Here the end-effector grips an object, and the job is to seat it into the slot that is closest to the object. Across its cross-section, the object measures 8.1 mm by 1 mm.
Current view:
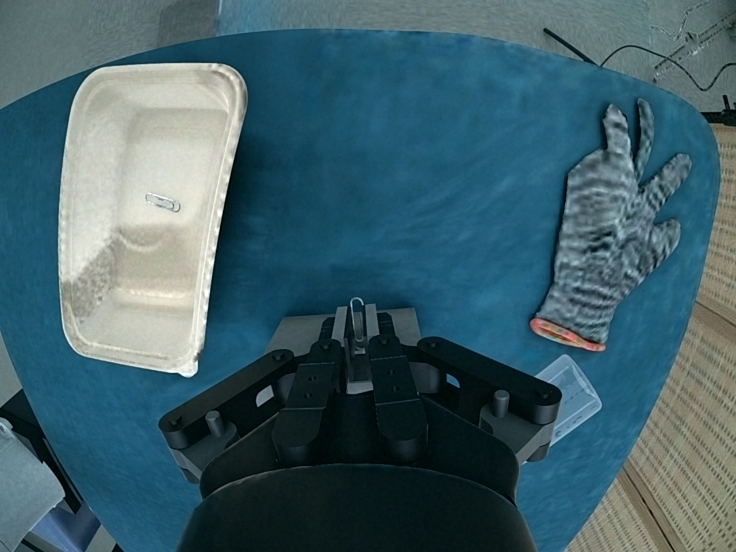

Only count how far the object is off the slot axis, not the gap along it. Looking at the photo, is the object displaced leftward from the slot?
No
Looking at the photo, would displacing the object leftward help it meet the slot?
Yes
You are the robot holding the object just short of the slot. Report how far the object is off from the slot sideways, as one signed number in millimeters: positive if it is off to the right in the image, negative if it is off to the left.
+1.5 mm
